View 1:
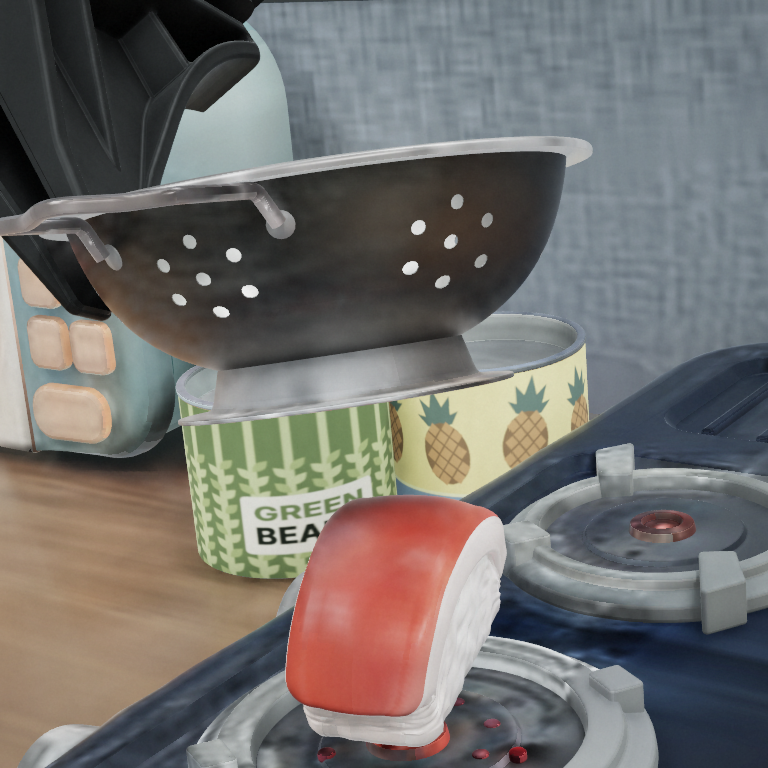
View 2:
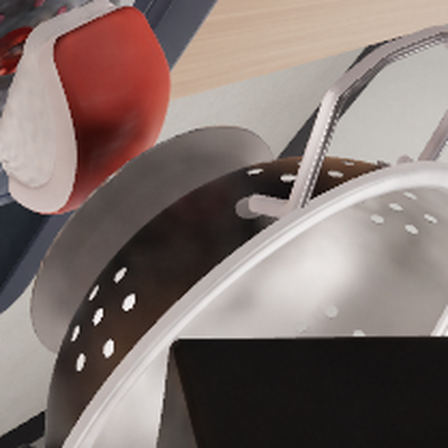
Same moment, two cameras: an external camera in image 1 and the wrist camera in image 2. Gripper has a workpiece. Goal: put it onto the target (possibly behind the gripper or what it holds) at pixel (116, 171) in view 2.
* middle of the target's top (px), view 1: (383, 515)
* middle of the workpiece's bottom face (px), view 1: (346, 401)
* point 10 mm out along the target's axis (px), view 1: (377, 463)
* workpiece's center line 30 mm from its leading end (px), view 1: (321, 235)
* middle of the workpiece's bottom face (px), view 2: (159, 245)
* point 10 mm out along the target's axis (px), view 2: (144, 205)
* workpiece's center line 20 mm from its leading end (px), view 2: (221, 318)
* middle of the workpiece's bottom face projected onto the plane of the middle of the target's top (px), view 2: (99, 172)
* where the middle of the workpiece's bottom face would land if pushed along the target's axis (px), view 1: (357, 505)

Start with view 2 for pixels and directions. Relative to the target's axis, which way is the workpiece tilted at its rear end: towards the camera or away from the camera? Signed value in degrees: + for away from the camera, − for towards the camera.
-16

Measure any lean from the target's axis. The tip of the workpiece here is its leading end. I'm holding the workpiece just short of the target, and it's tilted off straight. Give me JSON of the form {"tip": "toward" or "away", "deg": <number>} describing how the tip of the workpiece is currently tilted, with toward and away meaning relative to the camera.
{"tip": "away", "deg": 16}

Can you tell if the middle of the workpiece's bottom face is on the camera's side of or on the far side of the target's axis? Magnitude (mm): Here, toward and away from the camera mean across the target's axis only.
camera's side, 6.5 mm
